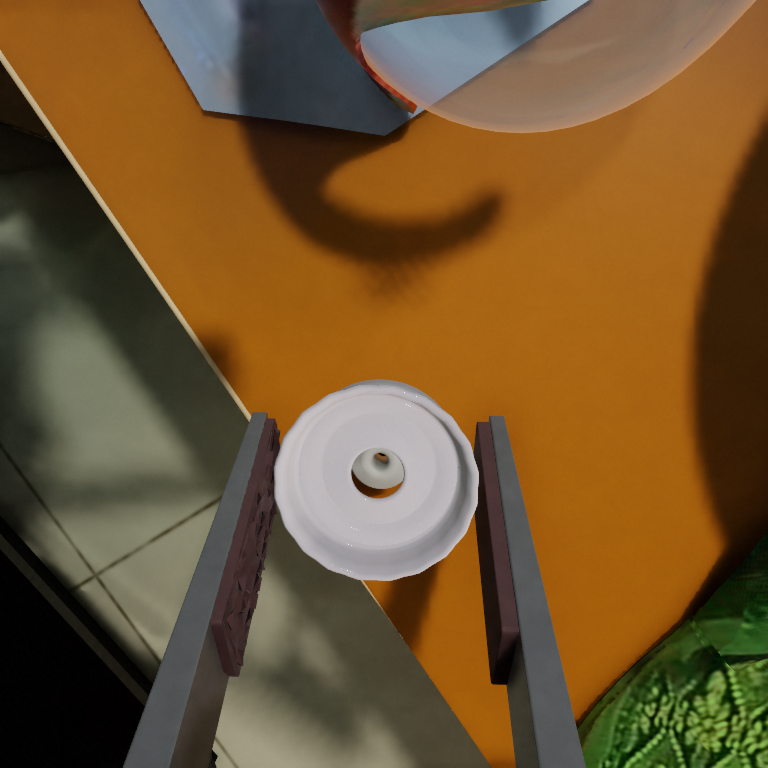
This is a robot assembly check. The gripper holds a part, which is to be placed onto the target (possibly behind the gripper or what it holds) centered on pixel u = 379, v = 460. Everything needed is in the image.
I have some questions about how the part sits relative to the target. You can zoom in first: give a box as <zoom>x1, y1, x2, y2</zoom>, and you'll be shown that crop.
<zoom>250, 300, 520, 570</zoom>
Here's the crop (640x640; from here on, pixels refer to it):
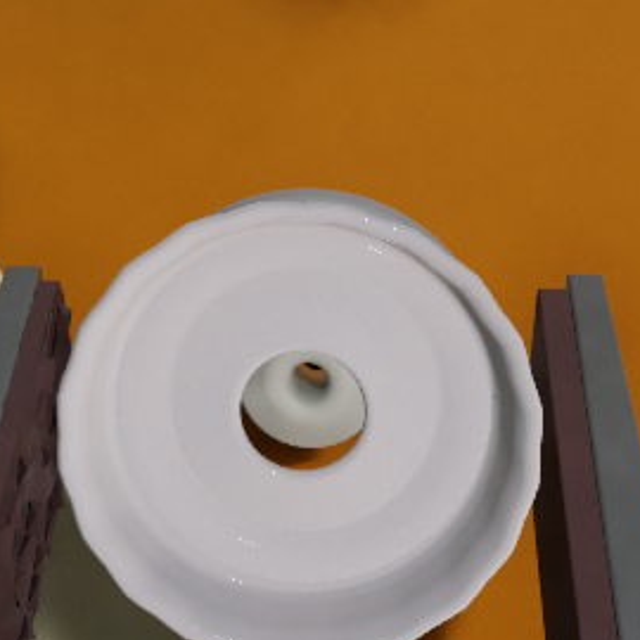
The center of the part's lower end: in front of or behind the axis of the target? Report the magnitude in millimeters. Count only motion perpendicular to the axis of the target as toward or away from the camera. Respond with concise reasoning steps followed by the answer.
Leading end at [308, 371], target at [307, 380]
Gap along the axis ≈ 3.3 mm
Pushed straight on, it lands at [311, 362]
Its miss has a component of 18.9 px toward the viewer
Scale that way ≈ 8.35 px/mm
Offset = 18.9 / 8.35 = 2.3 mm
Answer: In front, 2.3 mm
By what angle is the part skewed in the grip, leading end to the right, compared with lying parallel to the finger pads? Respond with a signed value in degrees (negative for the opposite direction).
0
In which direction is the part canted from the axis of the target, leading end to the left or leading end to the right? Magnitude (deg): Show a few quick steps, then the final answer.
Leading end at [308, 371]
20 mm back along its center line: [298, 431]
If it were straight, that would be at [284, 433]
The difference has a component of 12.5 px to the right
At about 10.17 px/mm, that's 12.5 / 10.17 = 1.2 mm
Its tail end leans asin(1.2 / 20) = 3° that way, so its leading end points to the left
Answer: Left, 3°
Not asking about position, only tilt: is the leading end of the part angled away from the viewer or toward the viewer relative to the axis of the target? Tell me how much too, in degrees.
Away, 2°
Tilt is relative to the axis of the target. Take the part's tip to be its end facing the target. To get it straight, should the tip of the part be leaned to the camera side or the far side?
Lean it 2° to the camera side.
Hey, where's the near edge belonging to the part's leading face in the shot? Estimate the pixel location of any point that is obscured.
[373, 199]
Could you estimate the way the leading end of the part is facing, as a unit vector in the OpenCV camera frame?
[0.04, -0.18, 0.98]
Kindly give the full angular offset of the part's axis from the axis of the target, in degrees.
4°
